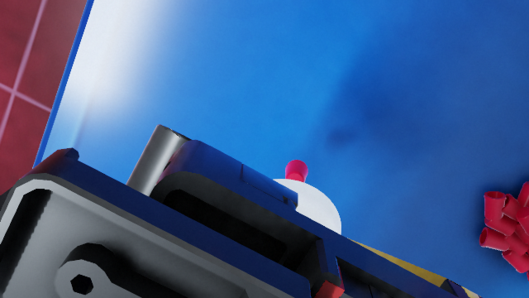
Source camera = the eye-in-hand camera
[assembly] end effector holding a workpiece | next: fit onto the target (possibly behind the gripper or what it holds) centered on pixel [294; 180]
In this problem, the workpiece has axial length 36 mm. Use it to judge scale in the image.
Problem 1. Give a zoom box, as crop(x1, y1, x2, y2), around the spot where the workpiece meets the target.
crop(180, 88, 390, 298)
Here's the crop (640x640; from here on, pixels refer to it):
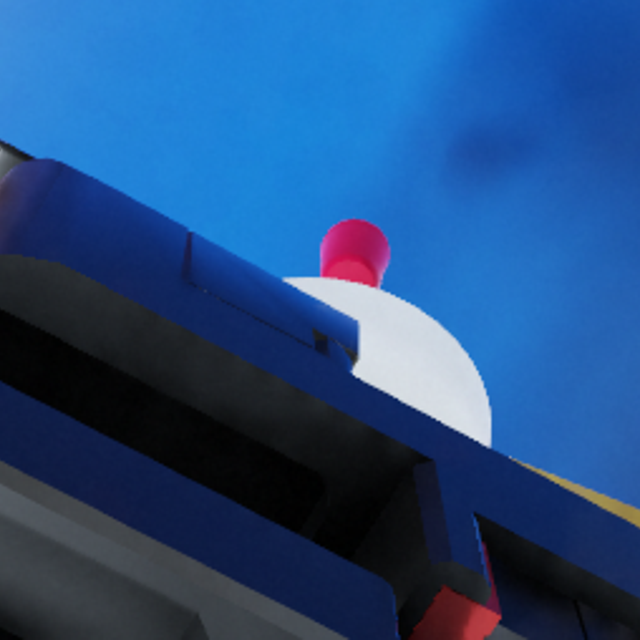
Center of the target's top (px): (349, 283)
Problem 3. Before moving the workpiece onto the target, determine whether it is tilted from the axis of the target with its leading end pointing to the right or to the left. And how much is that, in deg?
0°
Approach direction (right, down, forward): [0.12, -0.33, 0.94]
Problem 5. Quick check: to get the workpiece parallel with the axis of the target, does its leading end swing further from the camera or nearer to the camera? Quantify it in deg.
Further, 11°
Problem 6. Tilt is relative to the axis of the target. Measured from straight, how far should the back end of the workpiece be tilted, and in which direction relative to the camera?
11°, toward the camera
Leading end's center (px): (322, 415)
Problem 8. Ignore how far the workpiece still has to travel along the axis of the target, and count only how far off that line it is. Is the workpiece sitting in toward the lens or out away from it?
in
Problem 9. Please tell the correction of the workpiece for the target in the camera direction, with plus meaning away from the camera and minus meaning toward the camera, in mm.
+2 mm
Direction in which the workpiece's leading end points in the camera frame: [0.15, -0.51, 0.85]
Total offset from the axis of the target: 2 mm
